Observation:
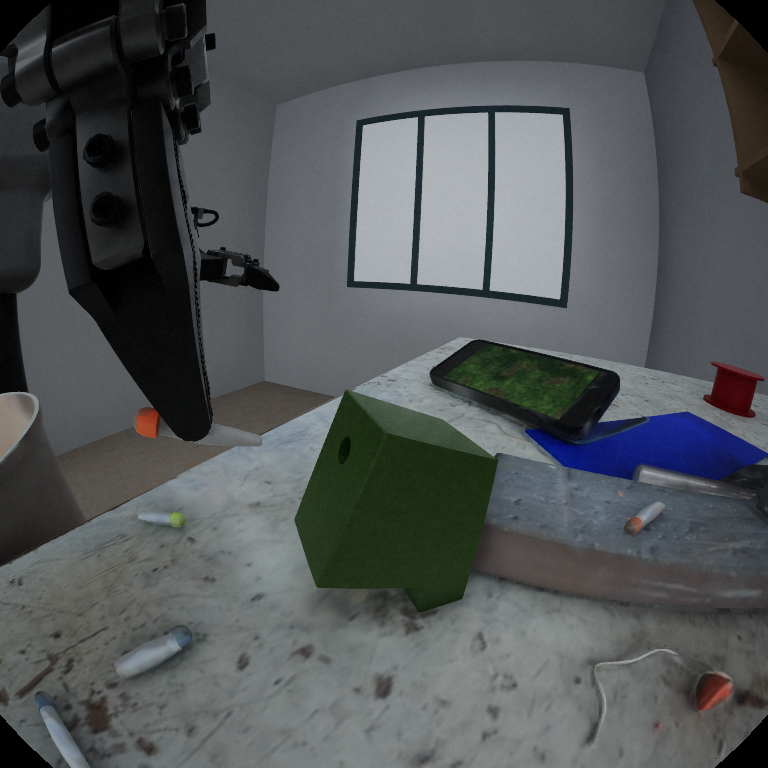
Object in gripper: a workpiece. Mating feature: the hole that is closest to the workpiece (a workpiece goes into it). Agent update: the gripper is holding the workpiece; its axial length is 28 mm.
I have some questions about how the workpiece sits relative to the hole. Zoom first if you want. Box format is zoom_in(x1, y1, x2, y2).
zoom_in(30, 290, 390, 650)
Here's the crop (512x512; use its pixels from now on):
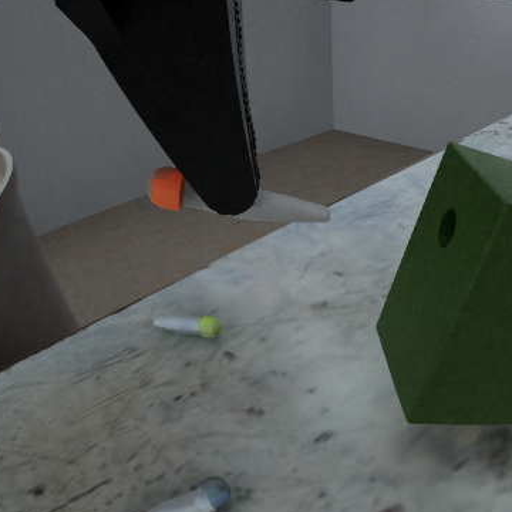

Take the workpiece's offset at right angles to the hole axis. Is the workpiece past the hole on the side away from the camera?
No

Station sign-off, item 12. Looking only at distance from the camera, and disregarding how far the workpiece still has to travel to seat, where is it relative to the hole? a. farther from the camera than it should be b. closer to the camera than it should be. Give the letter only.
b

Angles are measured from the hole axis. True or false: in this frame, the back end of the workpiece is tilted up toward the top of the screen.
False

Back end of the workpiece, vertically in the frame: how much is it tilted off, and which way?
6°, down
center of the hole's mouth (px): (447, 228)
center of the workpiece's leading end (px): (329, 215)
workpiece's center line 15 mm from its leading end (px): (230, 199)
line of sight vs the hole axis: 65 degrees
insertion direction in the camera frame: [0.83, 0.29, 0.47]
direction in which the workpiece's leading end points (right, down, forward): [0.87, 0.18, 0.47]
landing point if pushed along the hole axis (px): (449, 243)
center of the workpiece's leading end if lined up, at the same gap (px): (330, 199)
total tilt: 6 degrees
